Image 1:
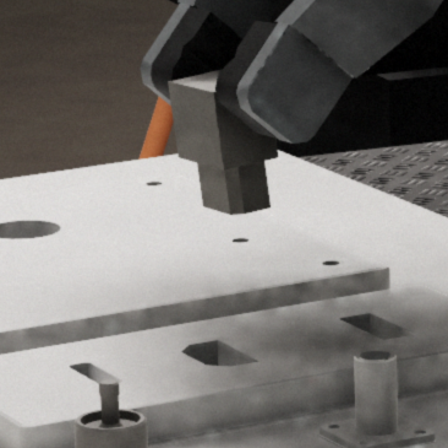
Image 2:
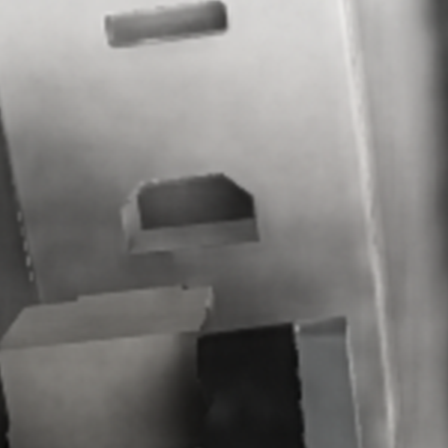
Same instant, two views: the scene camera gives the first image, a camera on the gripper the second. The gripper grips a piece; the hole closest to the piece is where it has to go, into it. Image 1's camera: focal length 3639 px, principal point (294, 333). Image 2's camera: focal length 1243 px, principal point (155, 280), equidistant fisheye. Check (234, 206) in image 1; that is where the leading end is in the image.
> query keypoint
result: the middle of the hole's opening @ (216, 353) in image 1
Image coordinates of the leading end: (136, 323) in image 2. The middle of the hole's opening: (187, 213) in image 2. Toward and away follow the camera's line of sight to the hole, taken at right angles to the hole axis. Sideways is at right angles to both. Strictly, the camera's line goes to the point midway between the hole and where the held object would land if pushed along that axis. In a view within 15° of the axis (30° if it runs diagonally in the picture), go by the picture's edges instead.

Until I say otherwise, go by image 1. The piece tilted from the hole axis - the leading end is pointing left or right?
Right
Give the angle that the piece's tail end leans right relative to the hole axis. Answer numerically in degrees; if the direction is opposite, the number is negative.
-6
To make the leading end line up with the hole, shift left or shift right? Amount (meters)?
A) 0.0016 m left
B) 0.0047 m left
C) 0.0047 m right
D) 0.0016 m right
B
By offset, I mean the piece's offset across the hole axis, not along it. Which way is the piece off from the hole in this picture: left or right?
right
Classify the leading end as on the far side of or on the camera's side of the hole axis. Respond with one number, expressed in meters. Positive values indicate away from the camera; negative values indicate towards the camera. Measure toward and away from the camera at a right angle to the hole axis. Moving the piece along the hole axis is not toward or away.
-0.0005
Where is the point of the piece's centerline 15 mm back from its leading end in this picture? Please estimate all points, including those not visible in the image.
(224, 133)
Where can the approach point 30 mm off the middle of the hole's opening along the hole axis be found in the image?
(211, 210)
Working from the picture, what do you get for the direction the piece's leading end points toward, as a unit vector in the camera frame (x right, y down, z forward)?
[0.13, 0.96, 0.25]
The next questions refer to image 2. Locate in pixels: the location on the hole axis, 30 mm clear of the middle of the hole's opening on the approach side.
(152, 287)
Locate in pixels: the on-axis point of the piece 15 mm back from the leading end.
(119, 364)
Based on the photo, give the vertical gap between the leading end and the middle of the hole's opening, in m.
0.0309
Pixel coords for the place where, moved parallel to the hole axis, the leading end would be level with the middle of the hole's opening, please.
(174, 242)
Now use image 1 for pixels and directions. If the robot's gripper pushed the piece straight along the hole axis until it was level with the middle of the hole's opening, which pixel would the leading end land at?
(239, 353)
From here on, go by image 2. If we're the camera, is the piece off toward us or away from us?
away from us
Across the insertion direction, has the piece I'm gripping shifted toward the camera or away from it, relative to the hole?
It has shifted away from the camera.
